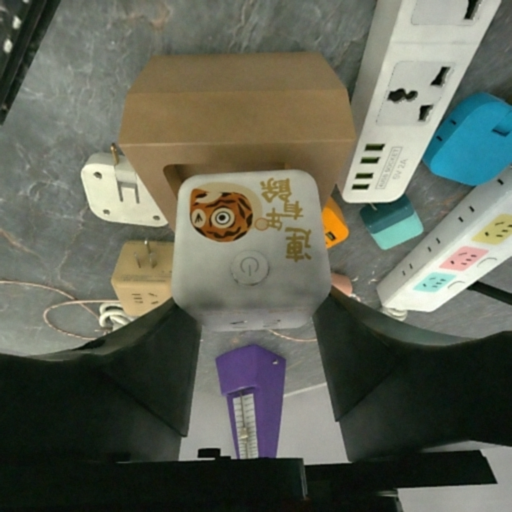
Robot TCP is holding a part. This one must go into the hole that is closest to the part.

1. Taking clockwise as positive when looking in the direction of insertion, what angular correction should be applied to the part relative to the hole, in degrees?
2°

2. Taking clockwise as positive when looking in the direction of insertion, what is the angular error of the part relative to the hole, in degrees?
-2°

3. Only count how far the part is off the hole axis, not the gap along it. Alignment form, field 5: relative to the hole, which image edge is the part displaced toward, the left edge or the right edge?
Right edge

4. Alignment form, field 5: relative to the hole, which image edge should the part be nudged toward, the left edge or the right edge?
Left edge

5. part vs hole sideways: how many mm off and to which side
9.9 mm, right

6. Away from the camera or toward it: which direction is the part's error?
Toward the camera.

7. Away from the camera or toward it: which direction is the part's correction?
Away from the camera.

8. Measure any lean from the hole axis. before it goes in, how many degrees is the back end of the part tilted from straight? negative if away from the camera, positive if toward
+3°

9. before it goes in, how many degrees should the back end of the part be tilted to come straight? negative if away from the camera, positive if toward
-3°
